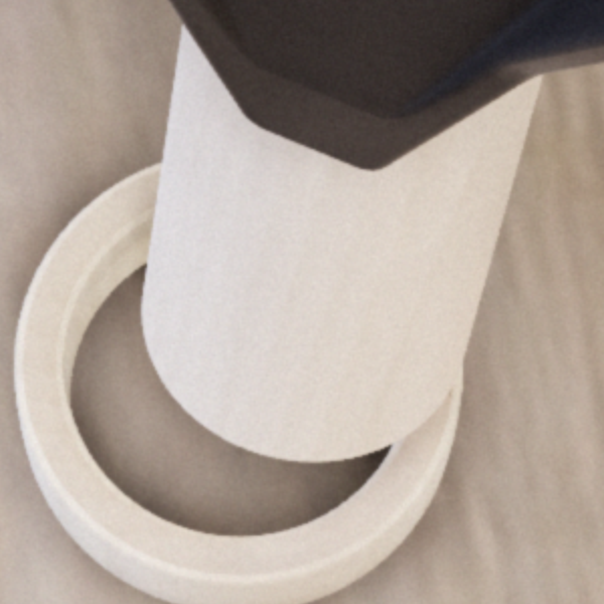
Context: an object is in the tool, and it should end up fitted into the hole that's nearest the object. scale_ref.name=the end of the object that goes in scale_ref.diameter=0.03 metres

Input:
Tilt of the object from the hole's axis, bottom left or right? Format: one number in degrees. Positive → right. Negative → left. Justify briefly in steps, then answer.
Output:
Bottom at (304, 317)
20 mm back along its center line: (329, 206)
If it were straight, that would be at (308, 259)
The difference has a component of 21.4 px right
At about 11.45 px/mm, that's 21.4 / 11.45 = 1.9 mm
Its rear end leans asin(1.9 / 20) = 5° that way, so its bottom points left
=> -5

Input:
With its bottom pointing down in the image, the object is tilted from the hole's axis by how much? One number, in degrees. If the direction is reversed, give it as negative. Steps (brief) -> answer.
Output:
Bottom at (304, 317)
20 mm back along its center line: (329, 206)
If it were straight, that would be at (308, 259)
The difference has a component of 55.4 px up in the image
At about 11.0 px/mm, that's 55.4 / 11.0 = 5.0 mm
Its rear end leans asin(5.0 / 20) = 14° that way, so its bottom points down in the image
=> 14

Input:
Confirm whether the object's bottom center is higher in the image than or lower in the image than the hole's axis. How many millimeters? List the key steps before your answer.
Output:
Bottom at (304, 317), hole at (237, 362)
Gap along the axis ≈ 9.4 mm
Pushed straight in, it lands at (302, 342)
Its miss has a component of 19.3 px up in the image
Scale that way ≈ 10.35 px/mm
Offset = 19.3 / 10.35 = 1.9 mm
=> higher, 1.9 mm

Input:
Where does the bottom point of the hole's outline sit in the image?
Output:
(239, 539)

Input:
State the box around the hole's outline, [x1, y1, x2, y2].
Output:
[61, 191, 416, 537]

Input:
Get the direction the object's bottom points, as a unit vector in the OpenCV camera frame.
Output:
[-0.05, 0.48, 0.88]
